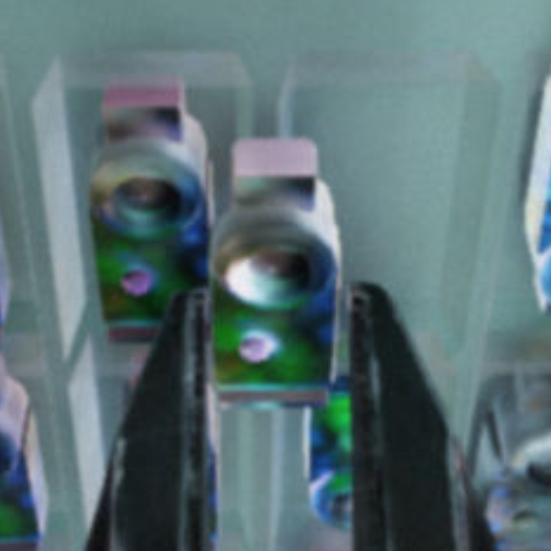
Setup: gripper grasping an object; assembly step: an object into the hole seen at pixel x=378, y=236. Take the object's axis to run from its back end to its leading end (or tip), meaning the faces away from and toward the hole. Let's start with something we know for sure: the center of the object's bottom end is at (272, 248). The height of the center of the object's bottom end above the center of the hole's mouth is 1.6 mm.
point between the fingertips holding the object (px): (273, 277)
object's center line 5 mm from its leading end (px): (274, 286)
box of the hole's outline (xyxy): [273, 85, 503, 362]
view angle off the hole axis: 46°
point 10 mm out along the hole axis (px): (387, 310)
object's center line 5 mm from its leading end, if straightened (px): (274, 285)
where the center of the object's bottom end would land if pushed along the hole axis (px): (272, 237)
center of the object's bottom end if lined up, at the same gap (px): (379, 247)

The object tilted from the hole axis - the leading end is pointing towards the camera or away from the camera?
towards

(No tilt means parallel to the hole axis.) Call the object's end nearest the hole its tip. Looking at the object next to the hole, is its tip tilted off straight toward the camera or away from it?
Its tip is tilted off toward the camera.
